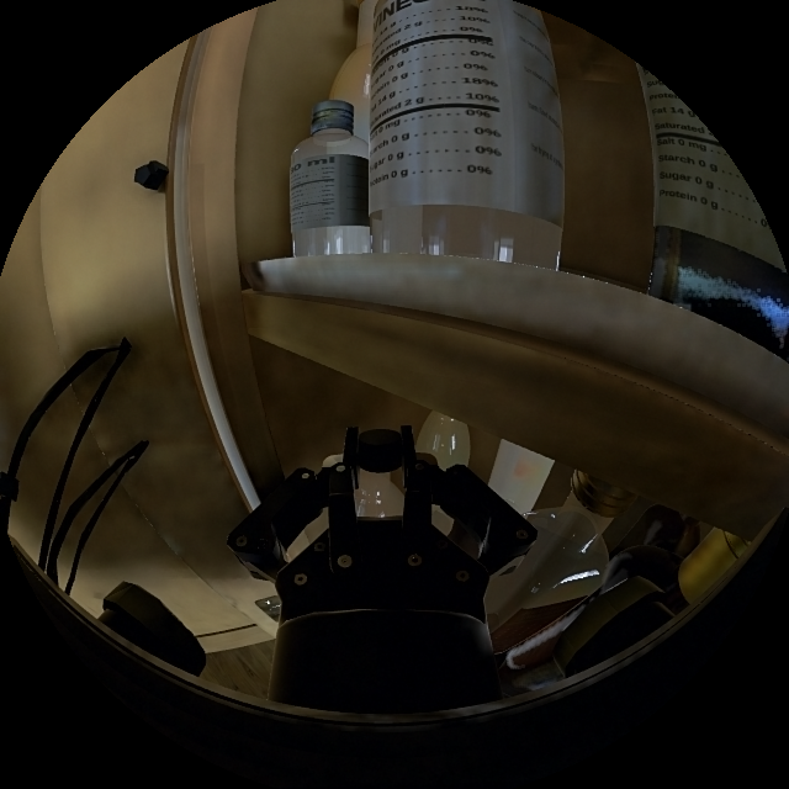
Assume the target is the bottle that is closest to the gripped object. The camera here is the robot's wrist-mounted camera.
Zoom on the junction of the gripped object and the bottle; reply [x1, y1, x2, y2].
[330, 390, 460, 520]
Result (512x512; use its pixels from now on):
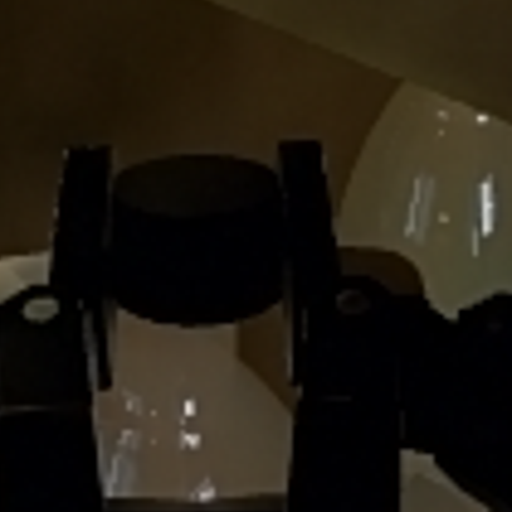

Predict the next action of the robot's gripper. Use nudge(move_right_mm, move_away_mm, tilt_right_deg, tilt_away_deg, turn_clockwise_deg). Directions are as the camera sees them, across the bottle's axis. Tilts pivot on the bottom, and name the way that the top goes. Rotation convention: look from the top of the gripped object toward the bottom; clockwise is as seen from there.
nudge(-6.3, -0.1, 0, -16, 0)

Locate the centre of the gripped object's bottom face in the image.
(198, 285)

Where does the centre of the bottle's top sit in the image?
(162, 308)

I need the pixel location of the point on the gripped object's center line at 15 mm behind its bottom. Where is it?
(195, 204)

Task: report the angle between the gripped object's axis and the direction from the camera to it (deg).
63°

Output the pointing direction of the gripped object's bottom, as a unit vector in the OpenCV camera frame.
[0.02, 0.97, 0.23]

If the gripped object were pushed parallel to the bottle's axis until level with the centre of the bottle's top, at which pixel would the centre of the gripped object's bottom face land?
(199, 306)

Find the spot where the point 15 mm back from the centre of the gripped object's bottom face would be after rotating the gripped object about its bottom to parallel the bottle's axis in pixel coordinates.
(196, 218)

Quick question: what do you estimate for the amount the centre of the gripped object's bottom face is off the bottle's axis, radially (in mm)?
6 mm
